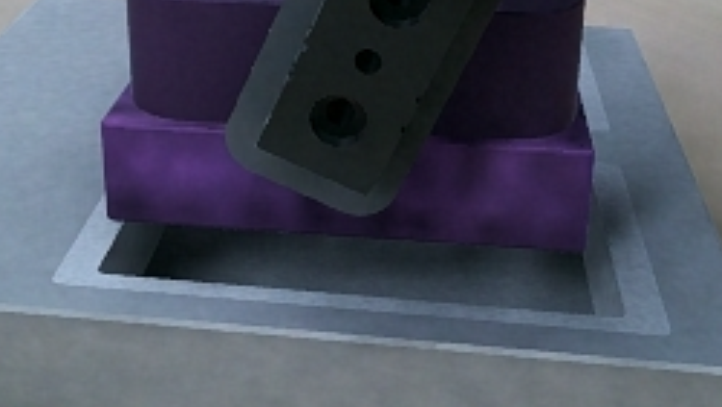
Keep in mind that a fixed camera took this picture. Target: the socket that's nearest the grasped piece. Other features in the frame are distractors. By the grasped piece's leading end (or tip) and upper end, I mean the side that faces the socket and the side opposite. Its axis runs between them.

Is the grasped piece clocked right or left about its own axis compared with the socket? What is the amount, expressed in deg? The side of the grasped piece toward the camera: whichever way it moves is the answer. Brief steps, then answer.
Across its leading end, its midline runs from (141, 161) to (573, 188)
Matched to the socket, that would run from (140, 162) to (573, 187)
So it's rolled about 1° left
Answer: left, 1°
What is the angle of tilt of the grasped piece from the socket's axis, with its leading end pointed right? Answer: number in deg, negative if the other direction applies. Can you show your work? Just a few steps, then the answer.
Leading end at (353, 174)
10 mm back along its center line: (354, 112)
If it were straight, that would be at (355, 112)
The difference has a component of 1.5 px left
At about 7.07 px/mm, that's 1.5 / 7.07 = 0.2 mm
Its upper end leans asin(0.2 / 10) = 1° that way, so its leading end points right
Answer: 1
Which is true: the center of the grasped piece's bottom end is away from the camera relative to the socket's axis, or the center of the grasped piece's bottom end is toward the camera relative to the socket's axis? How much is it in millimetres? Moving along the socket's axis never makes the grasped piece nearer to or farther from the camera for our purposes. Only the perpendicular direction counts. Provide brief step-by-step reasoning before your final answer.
Leading end at (353, 174), socket at (367, 216)
Gap along the axis ≈ 1.9 mm
Pushed straight in, it lands at (353, 186)
Its miss has a component of 30.3 px away from the camera
Scale that way ≈ 3.92 px/mm
Offset = 30.3 / 3.92 = 7.7 mm
Answer: away, 7.7 mm
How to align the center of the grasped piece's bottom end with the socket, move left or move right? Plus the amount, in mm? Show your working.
Leading end at (353, 174), socket at (367, 216)
Gap along the axis ≈ 1.9 mm
Pushed straight in, it lands at (353, 186)
Its miss has a component of 15.5 px left
Scale that way ≈ 7.08 px/mm
Offset = 15.5 / 7.08 = 2.2 mm
Answer: right, 2.2 mm
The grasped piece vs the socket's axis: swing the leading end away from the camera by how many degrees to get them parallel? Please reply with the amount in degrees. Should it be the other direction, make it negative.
0
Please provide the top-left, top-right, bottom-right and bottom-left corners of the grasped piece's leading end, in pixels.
(170, 110), (563, 133), (586, 255), (105, 222)
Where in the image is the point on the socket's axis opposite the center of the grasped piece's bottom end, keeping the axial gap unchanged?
(367, 205)
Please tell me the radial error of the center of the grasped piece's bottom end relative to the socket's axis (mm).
8.0 mm
